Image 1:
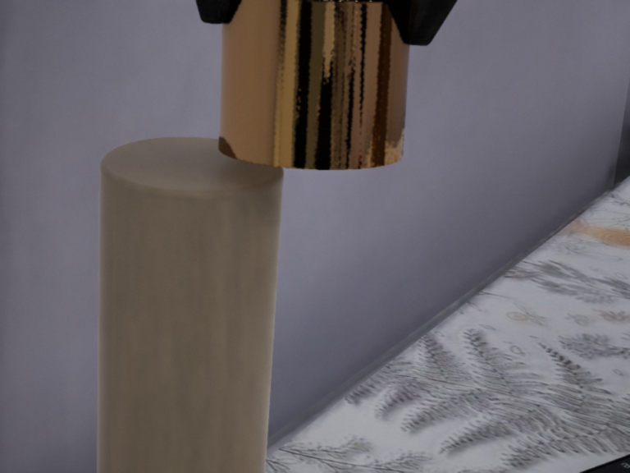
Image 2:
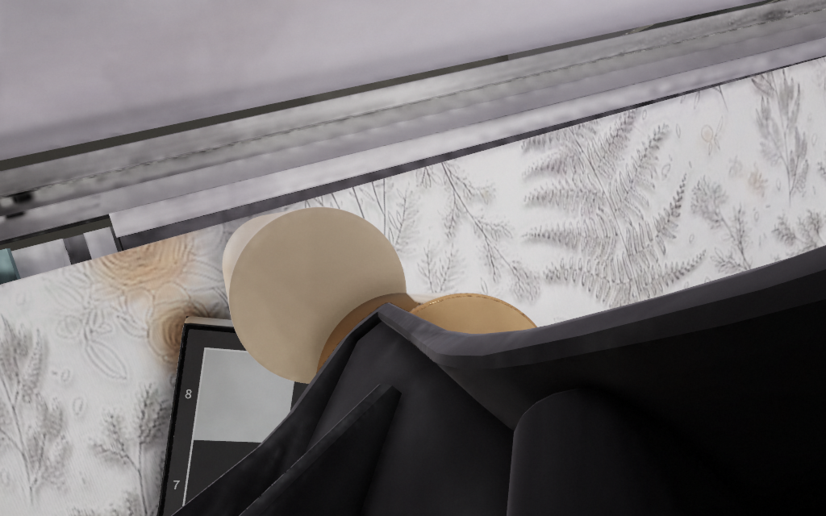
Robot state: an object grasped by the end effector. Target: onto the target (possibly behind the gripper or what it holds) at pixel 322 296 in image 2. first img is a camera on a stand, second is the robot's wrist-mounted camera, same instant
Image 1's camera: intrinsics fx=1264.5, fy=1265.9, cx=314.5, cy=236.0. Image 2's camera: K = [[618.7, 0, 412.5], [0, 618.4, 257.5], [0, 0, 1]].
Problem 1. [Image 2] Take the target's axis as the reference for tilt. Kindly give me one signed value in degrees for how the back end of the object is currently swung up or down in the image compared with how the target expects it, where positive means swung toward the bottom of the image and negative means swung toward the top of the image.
-6°

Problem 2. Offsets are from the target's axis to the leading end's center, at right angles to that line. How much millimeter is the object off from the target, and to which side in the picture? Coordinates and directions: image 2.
18 mm to the right

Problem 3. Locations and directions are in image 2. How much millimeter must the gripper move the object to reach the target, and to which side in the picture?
18 mm to the left

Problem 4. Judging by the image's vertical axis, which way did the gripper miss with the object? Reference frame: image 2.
Down

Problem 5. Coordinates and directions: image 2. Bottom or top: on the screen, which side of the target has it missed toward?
bottom

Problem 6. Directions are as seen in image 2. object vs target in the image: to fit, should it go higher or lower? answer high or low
high

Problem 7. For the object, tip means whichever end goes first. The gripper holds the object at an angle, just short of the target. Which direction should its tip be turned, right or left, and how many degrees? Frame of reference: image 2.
Right, 4 degrees
